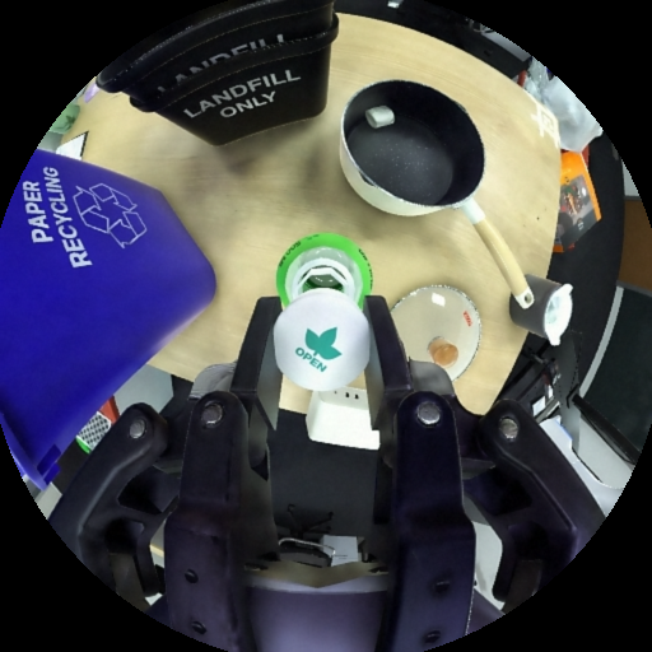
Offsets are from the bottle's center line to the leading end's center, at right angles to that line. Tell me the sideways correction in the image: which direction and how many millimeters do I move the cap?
Left, 0.8 mm
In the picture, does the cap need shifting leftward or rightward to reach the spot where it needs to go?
It needs shifting leftward.
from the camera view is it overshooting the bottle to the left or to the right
to the right
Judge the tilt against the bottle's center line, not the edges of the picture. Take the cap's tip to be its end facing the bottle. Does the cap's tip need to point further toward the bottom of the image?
No
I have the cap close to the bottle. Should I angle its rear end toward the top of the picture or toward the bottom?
Bottom
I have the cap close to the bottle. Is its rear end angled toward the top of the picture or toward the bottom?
Top
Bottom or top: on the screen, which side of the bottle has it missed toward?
bottom
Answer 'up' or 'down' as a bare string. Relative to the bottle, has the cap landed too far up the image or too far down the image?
down
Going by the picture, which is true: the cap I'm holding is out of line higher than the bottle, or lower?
lower
